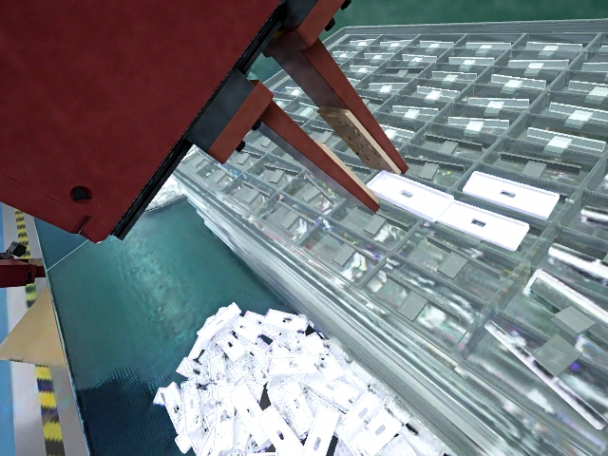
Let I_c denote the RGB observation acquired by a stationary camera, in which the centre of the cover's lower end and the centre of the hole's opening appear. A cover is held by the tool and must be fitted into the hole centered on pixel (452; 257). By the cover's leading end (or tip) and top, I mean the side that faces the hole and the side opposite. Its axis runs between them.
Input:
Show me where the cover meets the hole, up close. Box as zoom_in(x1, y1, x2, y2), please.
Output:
zoom_in(260, 110, 570, 420)
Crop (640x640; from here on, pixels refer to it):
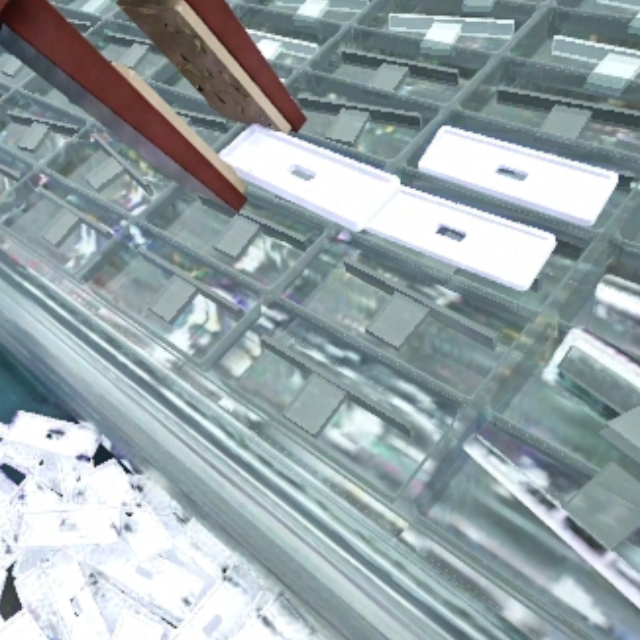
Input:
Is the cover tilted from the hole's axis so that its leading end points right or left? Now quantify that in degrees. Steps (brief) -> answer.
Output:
Leading end at (302,178)
10 mm back along its center line: (291,140)
If it were straight, that would be at (297,138)
The difference has a component of 5.7 px left
At about 5.67 px/mm, that's 5.7 / 5.67 = 1.0 mm
Its top leans asin(1.0 / 10) = 6° that way, so its leading end points right
=> right, 6°
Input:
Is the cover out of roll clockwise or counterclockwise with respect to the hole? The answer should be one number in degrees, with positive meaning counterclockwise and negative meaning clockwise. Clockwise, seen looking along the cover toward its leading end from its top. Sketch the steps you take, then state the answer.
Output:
Across its leading end, its midline runs from (281,198) to (323,158)
Matched to the hole, that would run from (283,198) to (321,157)
So it's rolled about 5° clockwise
=> -5
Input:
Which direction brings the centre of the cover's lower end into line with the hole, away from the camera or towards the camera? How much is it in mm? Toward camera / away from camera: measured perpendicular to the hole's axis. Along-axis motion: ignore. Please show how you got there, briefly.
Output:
Leading end at (302,178), hole at (396,303)
Gap along the axis ≈ 24.5 mm
Pushed straight in, it lands at (314,259)
Its miss has a component of 49.4 px away from the camera
Scale that way ≈ 3.77 px/mm
Offset = 49.4 / 3.77 = 13.1 mm
=> towards, 13.1 mm
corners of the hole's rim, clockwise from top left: (337,230), (534,315), (471,398), (278,293)
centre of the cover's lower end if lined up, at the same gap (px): (394,219)
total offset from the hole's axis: 19.9 mm
